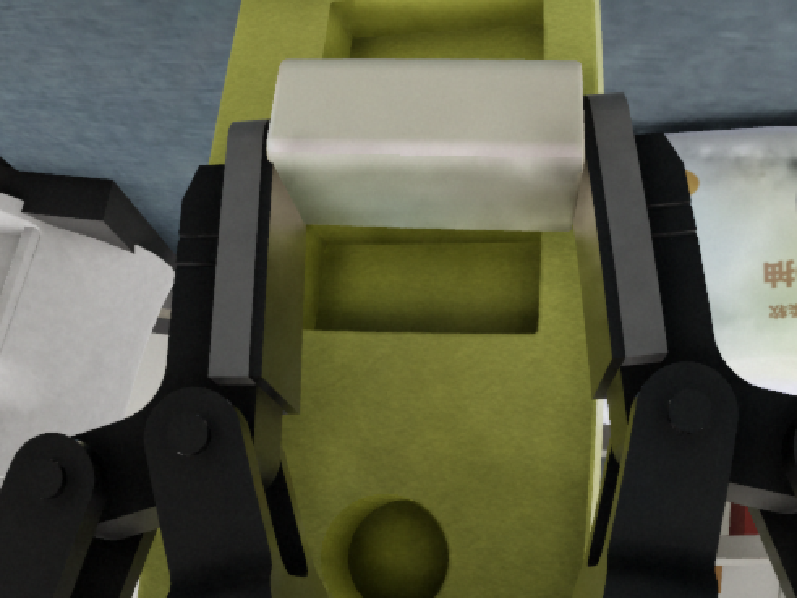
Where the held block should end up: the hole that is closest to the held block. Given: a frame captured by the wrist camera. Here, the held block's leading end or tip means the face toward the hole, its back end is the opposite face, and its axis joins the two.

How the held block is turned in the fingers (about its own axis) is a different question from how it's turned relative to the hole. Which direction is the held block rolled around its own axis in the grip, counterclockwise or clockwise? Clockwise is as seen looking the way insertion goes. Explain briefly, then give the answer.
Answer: Across its leading end, its midline runs from [309, 181] to [570, 187]
Square in the fingers, that would run from [308, 194] to [570, 175]
So it's rolled about 6° clockwise
So: clockwise
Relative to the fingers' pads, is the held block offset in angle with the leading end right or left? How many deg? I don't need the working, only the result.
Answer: 0°
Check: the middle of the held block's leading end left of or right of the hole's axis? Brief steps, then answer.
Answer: Leading end at [438, 185], hole at [411, 273]
Gap along the axis ≈ 25.8 mm
Pushed straight in, it lands at [469, 242]
Its miss has a component of 59.6 px right
Scale that way ≈ 5.44 px/mm
Offset = 59.6 / 5.44 = 11.0 mm
So: right
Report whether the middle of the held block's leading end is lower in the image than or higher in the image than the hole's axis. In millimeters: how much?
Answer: 4.6 mm higher
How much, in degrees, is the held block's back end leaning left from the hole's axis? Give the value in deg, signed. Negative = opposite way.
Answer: -9
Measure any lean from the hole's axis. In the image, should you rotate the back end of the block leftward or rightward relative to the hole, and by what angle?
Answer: Leftward, 9°
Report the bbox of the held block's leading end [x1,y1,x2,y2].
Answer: [303, 138, 571, 235]
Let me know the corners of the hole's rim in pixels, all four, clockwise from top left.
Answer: [299, 217], [542, 213], [538, 334], [284, 328]
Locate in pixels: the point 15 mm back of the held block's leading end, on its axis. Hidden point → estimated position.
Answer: [431, 139]
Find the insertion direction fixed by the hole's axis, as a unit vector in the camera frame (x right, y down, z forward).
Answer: [0.31, 0.45, 0.84]
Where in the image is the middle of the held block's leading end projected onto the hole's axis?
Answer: [370, 221]
